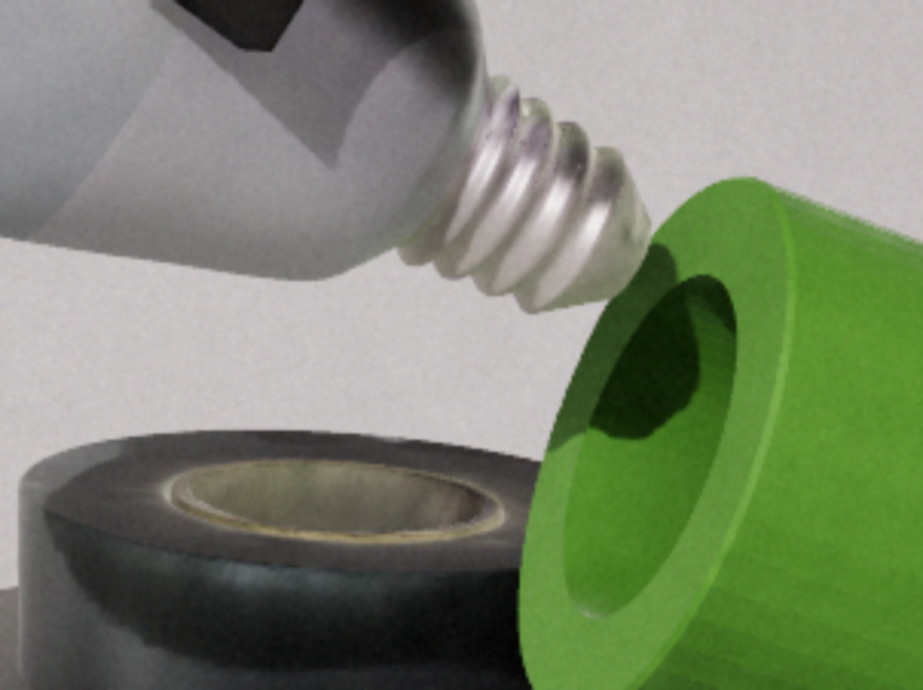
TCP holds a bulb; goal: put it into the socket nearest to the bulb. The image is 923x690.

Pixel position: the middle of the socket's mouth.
(648, 445)
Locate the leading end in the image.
(636, 264)
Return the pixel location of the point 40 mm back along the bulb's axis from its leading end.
(241, 49)
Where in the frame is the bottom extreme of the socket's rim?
(585, 618)
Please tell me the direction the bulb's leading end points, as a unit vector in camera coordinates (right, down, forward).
[0.83, 0.42, 0.36]
